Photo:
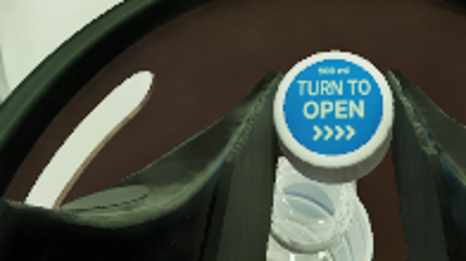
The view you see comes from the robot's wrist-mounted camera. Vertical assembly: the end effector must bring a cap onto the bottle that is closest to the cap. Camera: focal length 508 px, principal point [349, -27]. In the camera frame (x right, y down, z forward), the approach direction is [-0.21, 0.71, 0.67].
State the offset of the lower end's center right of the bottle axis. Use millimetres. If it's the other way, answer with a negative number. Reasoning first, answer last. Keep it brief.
Lower end at [335, 124], bottle at [316, 181]
Gap along the axis ≈ 32.7 mm
Pushed straight on, it lands at [314, 177]
Its miss has a component of 3.5 px left
Scale that way ≈ 3.2 px/mm
Offset = 3.5 / 3.2 = 1.1 mm
Answer: -1.1

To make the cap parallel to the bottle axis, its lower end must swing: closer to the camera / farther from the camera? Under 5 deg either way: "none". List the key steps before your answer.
If it were straight, the cap would be seen about 32° from end-on
It's seen about 18° from end-on
Its rear end leans 32 - 18 = 14° closer to the camera, so its lower end points farther from the camera
Answer: closer

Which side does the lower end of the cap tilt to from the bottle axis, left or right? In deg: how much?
8 deg right

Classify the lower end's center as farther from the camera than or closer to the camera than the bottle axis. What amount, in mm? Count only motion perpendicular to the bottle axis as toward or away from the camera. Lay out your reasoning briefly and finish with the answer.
Lower end at [335, 124], bottle at [316, 181]
Gap along the axis ≈ 32.7 mm
Pushed straight on, it lands at [314, 177]
Its miss has a component of 3.7 px farther from the camera
Scale that way ≈ 3.09 px/mm
Offset = 3.7 / 3.09 = 1.2 mm
Answer: 1.2 mm farther
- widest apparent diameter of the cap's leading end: 115 px
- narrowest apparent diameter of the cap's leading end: 113 px
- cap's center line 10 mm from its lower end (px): [334, 111]
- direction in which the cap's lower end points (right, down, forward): [0.00, 0.57, 0.82]
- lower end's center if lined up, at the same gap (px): [337, 129]
